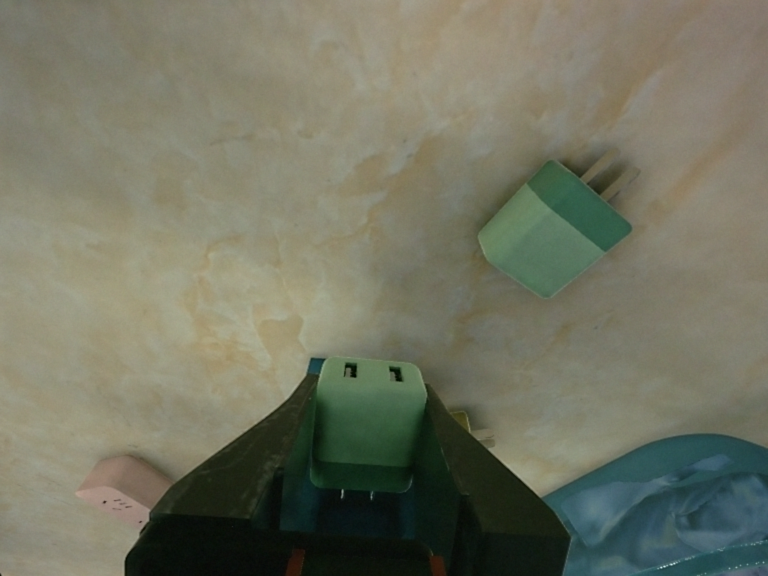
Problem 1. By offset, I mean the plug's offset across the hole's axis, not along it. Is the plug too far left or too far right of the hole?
left

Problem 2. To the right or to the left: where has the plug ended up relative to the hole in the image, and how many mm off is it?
To the left, 1.5 mm

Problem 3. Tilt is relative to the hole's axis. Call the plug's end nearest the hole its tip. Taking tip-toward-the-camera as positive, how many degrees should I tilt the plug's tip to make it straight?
-21 degrees

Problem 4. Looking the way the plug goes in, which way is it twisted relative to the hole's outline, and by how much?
Counterclockwise, 2°

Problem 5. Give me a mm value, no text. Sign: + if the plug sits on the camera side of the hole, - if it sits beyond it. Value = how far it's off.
1.8

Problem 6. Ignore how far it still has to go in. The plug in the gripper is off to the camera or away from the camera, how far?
To the camera, 1.8 mm.

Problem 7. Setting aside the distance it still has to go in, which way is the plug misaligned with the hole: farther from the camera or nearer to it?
Nearer
